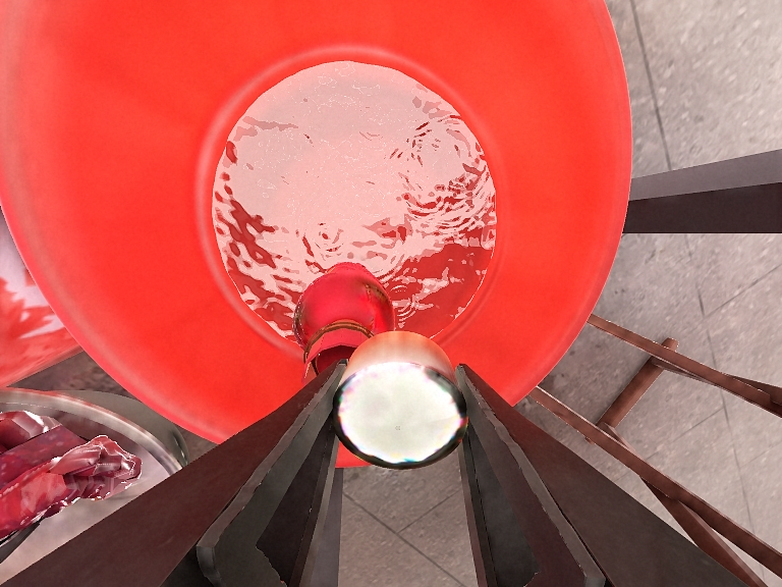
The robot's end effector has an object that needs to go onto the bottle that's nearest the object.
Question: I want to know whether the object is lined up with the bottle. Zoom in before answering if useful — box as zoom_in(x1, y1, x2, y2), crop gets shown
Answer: zoom_in(210, 180, 540, 510)
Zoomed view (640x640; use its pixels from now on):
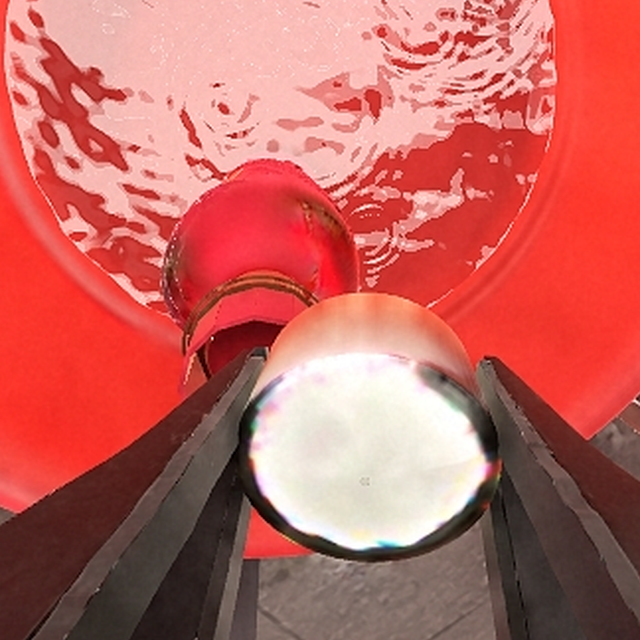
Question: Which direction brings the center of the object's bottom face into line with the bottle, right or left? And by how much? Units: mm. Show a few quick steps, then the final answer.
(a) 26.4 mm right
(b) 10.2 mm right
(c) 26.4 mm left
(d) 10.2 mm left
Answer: Leading end at (367,383), bottle at (257,384)
Gap along the axis ≈ 21.4 mm
Pushed straight on, it lands at (353,335)
Its miss has a component of 99.9 px right
Scale that way ≈ 3.78 px/mm
Offset = 99.9 / 3.78 = 26.4 mm
Final answer: c
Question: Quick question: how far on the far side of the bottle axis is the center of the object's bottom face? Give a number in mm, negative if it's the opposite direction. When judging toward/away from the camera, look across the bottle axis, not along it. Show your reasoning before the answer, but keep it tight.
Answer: Leading end at (367,383), bottle at (257,384)
Gap along the axis ≈ 21.4 mm
Pushed straight on, it lands at (353,335)
Its miss has a component of 36.6 px toward the camera
Scale that way ≈ 3.31 px/mm
Offset = 36.6 / 3.31 = 11.1 mm
Final answer: -11.1
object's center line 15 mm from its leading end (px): (366,436)
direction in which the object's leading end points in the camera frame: [0.06, -0.30, 0.95]
